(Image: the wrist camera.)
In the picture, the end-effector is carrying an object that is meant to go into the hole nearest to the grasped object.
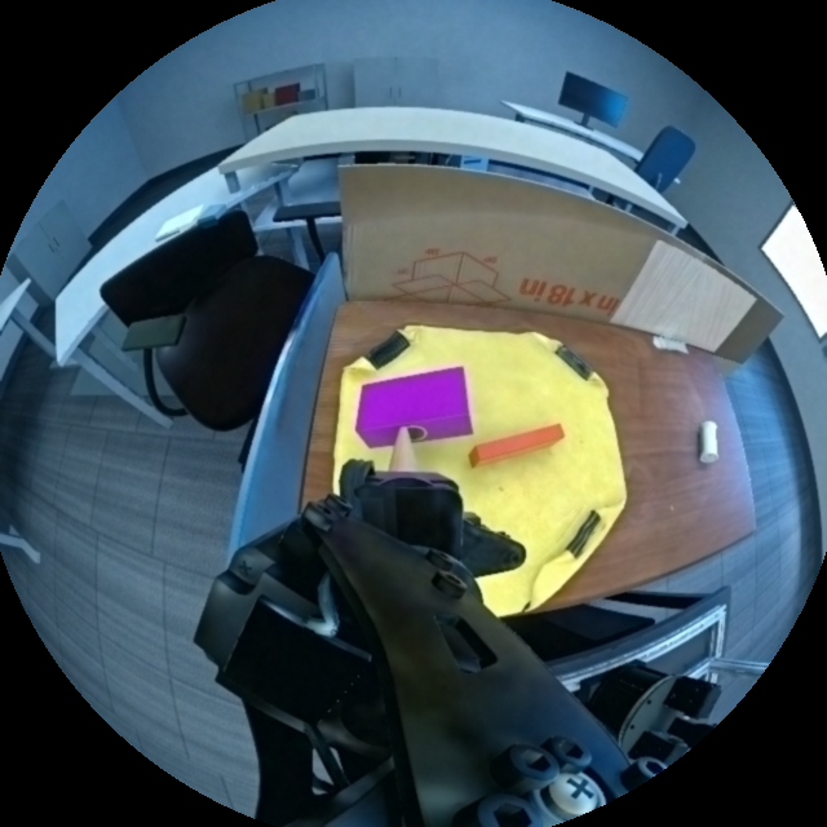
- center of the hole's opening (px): (413, 433)
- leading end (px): (403, 426)
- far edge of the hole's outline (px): (413, 439)
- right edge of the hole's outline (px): (424, 433)
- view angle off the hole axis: 57°
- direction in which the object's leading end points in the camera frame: [0.02, -0.89, 0.46]
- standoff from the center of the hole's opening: 0 mm
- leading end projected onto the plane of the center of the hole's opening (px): (403, 426)
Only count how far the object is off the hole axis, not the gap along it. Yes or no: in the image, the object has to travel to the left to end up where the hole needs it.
No
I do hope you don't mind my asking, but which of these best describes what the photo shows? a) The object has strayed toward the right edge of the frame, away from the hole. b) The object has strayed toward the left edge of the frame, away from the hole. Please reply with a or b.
b
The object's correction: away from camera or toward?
Away from the camera.
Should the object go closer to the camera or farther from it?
Farther
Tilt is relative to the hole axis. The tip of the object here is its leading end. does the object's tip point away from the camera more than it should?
no
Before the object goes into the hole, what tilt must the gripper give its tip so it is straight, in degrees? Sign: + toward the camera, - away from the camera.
-9°
